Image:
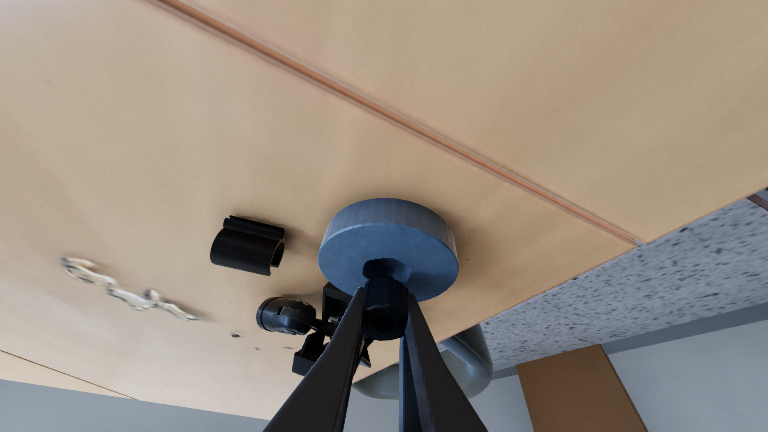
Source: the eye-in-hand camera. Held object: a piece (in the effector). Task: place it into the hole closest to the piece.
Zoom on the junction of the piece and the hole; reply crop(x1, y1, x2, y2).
crop(320, 250, 440, 370)
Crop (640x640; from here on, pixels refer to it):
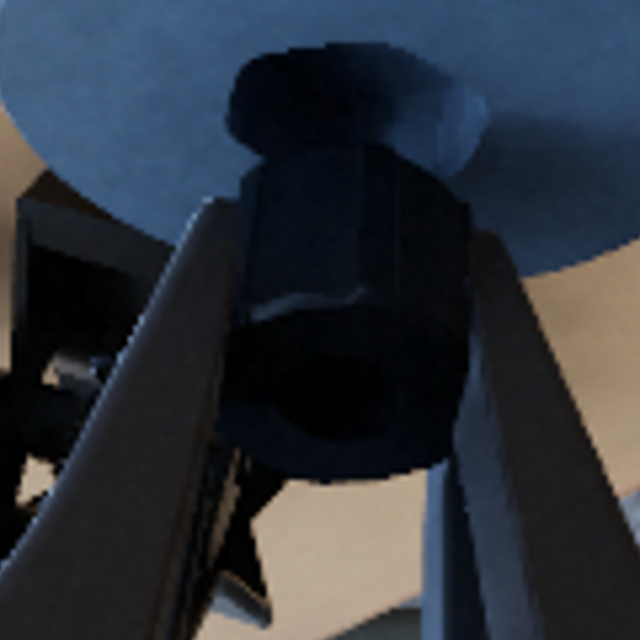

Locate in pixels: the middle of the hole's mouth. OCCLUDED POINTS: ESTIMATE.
(354, 121)

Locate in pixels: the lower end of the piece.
(348, 230)

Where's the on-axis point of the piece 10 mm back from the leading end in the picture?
(343, 331)

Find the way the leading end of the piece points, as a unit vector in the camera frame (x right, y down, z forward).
[0.04, -0.48, 0.88]

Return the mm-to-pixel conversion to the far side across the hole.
6.5

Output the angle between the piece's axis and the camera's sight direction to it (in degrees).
47

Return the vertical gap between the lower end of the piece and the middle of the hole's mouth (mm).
7.5

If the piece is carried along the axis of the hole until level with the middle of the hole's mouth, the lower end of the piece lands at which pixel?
(355, 150)

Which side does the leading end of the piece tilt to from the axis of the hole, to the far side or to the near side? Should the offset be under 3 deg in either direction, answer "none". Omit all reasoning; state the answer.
Far side

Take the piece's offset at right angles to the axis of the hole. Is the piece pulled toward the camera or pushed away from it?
pushed
